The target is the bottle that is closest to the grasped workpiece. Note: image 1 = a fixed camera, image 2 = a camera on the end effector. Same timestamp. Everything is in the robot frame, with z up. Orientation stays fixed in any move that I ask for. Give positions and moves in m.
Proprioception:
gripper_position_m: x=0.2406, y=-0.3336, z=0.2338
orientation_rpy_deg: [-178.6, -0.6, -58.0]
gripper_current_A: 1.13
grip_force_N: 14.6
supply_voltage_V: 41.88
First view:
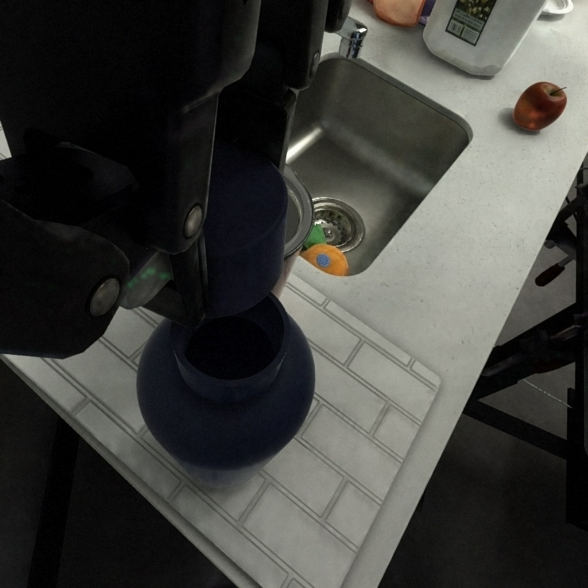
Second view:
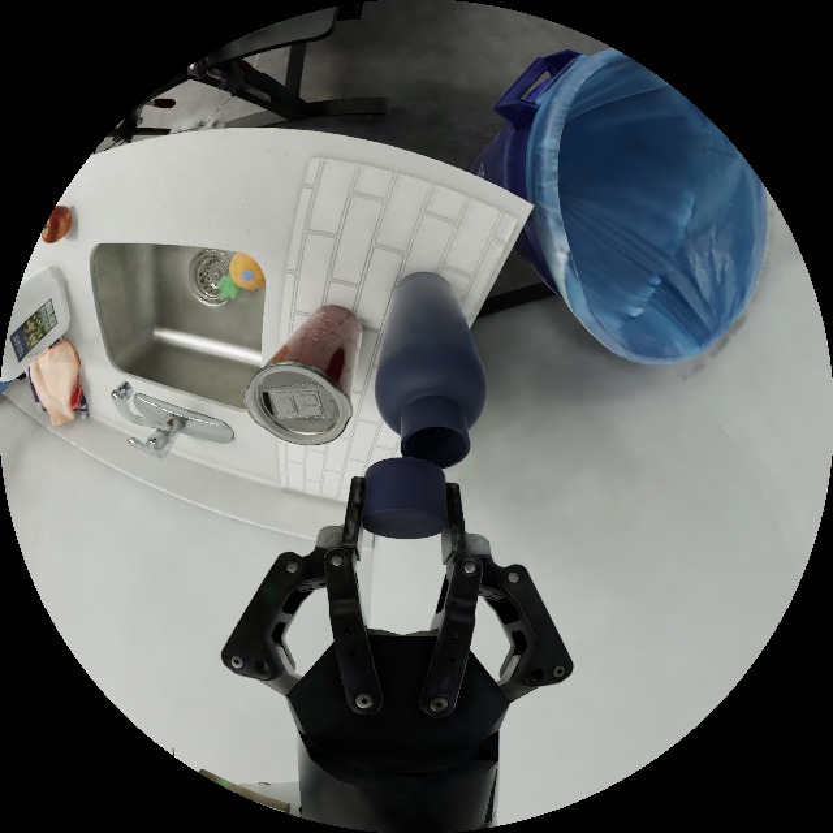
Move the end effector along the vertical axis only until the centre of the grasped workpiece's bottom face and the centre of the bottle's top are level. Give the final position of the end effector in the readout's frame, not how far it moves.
x=0.2406, y=-0.3336, z=0.2240
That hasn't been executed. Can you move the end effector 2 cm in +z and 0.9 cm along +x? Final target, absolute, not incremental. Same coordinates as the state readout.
x=0.2496, y=-0.3336, z=0.2538
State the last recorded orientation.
[-178.6, -0.6, -58.0]
